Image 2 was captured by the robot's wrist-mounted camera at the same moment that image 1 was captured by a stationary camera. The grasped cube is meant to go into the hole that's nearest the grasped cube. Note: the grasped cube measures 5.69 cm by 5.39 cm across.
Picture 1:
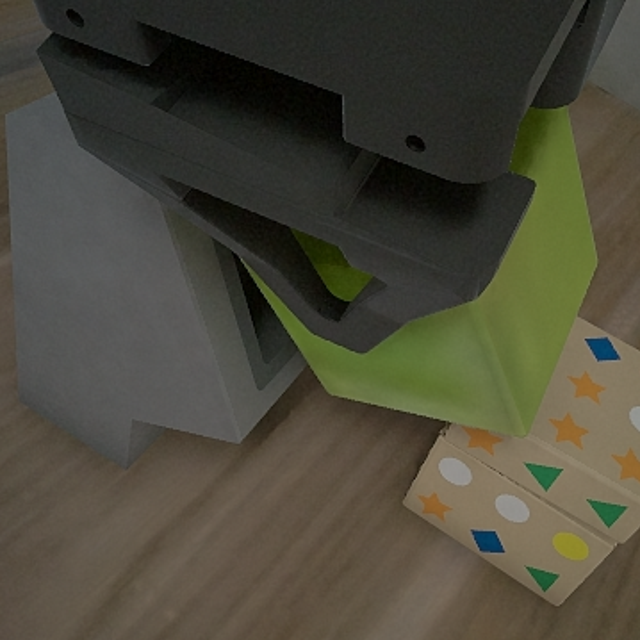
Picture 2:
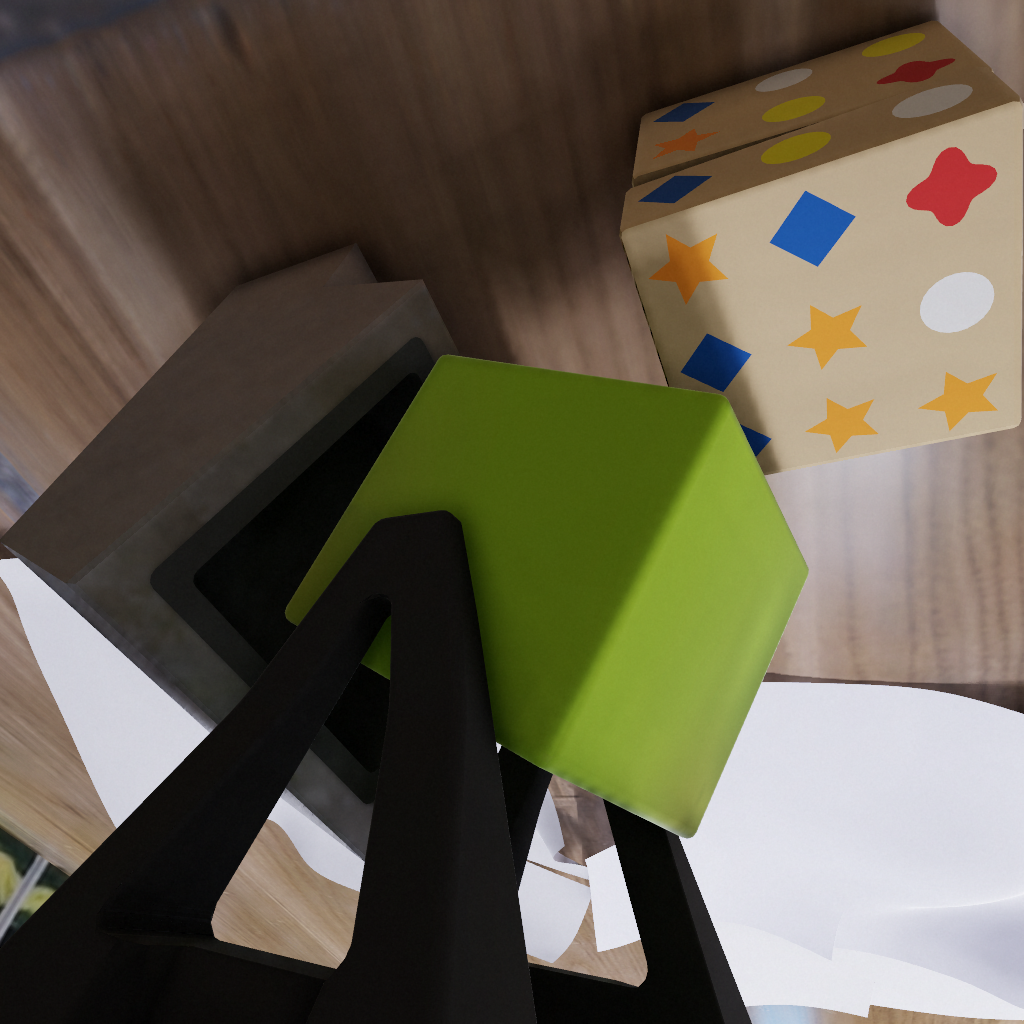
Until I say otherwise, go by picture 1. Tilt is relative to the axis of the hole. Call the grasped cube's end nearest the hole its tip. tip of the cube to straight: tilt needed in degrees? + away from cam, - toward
-5°
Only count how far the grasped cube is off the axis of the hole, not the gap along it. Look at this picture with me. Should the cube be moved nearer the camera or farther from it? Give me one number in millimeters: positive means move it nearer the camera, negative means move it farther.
+5.3 mm
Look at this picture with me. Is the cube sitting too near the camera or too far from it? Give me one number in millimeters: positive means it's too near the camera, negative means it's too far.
-5.3 mm
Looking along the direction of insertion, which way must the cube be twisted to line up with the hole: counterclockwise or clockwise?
clockwise
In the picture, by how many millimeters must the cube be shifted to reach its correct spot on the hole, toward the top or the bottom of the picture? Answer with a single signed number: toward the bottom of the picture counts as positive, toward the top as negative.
-9.1 mm
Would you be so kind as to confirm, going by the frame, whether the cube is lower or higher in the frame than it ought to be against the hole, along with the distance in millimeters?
Lower, 9.1 mm
